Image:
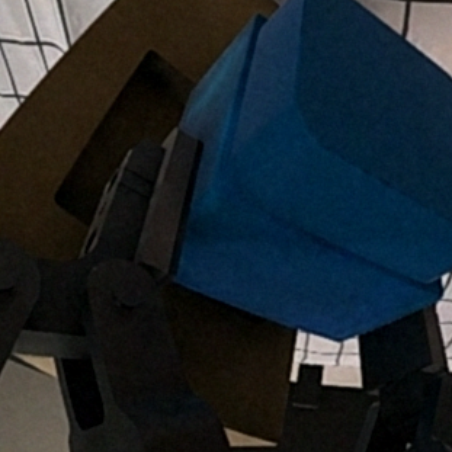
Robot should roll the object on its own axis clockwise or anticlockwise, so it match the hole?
clockwise
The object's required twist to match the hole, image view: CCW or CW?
CW
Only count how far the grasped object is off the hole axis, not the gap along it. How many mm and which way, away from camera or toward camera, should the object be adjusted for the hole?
3.2 mm toward the camera.
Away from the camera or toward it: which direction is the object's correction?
Toward the camera.
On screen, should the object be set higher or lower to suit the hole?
higher
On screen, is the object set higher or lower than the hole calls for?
lower
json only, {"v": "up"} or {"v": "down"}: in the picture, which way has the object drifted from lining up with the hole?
{"v": "down"}
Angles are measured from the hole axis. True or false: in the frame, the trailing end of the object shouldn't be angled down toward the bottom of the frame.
False
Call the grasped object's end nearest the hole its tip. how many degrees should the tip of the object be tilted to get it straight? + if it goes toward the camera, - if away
+2°
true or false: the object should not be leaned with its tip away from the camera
true
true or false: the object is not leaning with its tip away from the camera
false
